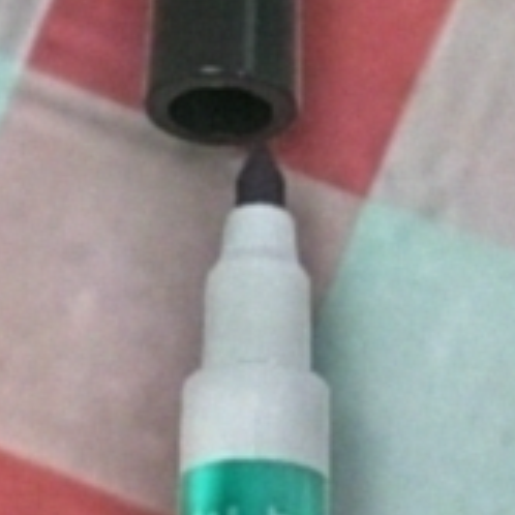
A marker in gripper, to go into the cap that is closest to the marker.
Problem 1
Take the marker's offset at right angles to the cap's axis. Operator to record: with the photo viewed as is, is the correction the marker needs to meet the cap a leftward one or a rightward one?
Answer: Leftward
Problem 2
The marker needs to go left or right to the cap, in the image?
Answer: Left
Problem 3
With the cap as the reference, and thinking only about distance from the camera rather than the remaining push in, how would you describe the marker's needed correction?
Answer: Further from the camera
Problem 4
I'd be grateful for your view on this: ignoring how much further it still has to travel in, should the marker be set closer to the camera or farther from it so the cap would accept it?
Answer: farther
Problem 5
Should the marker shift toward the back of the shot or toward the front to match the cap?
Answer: Toward the back
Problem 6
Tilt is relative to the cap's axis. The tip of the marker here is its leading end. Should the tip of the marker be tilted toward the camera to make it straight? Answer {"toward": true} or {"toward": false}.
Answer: {"toward": true}
